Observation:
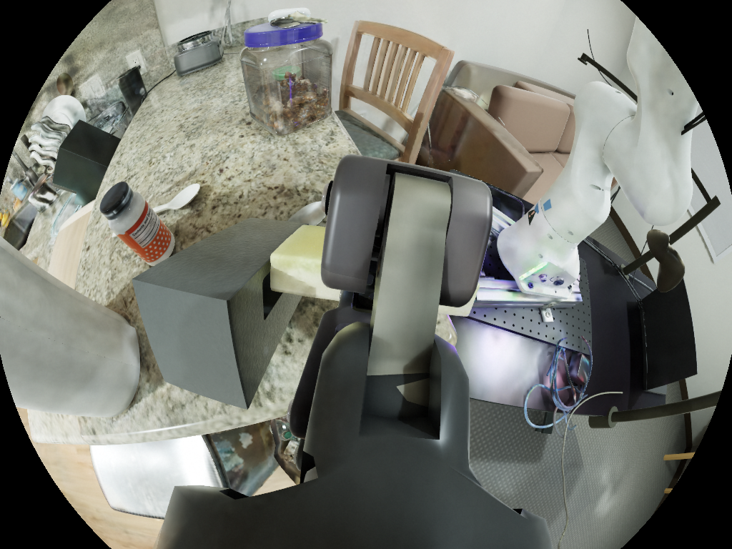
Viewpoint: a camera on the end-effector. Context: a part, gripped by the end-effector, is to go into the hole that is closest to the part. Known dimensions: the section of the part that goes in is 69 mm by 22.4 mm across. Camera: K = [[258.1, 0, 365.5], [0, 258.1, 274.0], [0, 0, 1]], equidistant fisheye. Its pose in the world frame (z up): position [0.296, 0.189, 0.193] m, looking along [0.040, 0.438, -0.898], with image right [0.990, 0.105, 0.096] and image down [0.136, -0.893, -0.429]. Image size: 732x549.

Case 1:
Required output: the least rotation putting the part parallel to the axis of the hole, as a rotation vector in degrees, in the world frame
[0, 0, 0]

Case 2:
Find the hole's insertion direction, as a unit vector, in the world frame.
[-1.00, 0.00, 0.00]

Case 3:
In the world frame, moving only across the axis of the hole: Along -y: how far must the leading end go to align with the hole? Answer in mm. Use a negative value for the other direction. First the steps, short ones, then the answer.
Move toward the bottom of the picture ≈ 15.6 mm, along [0.00, -0.90, -0.44]
Move to the far side ≈ 2.3 mm, along [0.00, 0.44, -0.90]
y: 15.6 × -0.9 + 2.3 × 0.44 = -13.0 mm
Final answer: +13.0

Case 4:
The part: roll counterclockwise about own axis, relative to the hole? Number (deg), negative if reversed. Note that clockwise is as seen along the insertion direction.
+2

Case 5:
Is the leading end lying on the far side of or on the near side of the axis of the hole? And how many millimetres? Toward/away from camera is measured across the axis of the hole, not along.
Can't tell exactly from this view: probably between 10.0 mm to the near side and 1.0 mm to the far side. I'd look again from closer, or from another side.

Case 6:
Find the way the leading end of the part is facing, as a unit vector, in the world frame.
[-1.00, 0.00, 0.00]

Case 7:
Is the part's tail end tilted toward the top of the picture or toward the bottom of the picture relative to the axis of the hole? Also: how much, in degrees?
0°

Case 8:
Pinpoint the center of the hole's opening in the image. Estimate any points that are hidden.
[282, 275]

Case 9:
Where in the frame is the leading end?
[286, 252]

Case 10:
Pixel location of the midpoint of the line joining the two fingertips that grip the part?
[373, 275]

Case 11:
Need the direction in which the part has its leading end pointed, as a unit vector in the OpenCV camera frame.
[-0.99, -0.14, -0.04]

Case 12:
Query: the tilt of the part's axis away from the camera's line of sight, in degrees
74

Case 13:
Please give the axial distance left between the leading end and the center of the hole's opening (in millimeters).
1.1

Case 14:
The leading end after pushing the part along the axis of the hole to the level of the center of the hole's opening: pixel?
[285, 251]
